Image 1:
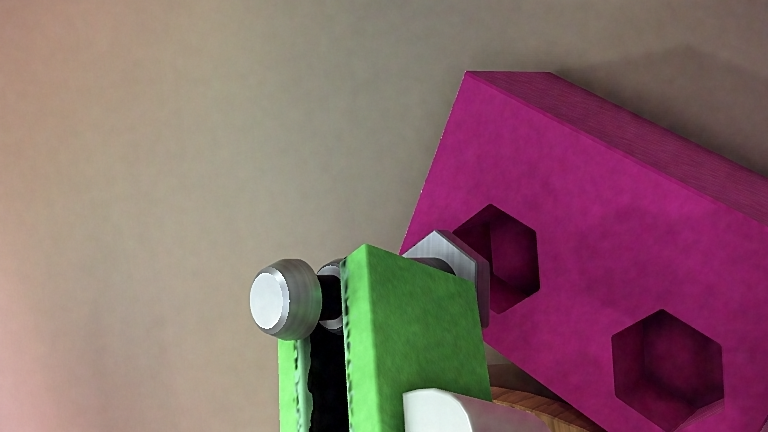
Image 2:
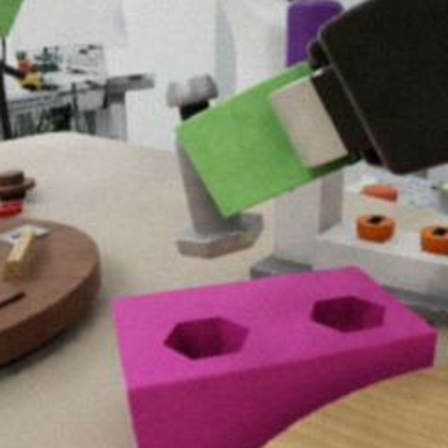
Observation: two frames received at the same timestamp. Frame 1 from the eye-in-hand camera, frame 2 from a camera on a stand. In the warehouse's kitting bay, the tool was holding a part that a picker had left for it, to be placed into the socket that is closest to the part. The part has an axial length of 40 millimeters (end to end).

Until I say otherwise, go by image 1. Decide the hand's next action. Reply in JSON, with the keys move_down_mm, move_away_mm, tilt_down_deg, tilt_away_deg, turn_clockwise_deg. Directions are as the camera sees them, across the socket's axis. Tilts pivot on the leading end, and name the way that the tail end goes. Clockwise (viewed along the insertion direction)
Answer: {"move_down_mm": -3.1, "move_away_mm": 4.8, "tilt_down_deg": 10, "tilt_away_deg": -3, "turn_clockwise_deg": 0}
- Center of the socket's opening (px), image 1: (494, 259)
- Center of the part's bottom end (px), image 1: (451, 291)
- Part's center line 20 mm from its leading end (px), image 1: (369, 295)
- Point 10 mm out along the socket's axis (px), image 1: (467, 268)
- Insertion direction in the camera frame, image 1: [0.63, -0.13, 0.76]
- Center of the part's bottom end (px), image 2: (223, 244)
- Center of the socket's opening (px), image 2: (206, 336)
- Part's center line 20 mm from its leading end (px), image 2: (205, 163)
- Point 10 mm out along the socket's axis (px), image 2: (204, 300)
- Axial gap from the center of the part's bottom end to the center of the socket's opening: 23 mm
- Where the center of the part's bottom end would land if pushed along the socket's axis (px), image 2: (226, 330)
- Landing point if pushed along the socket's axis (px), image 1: (518, 268)
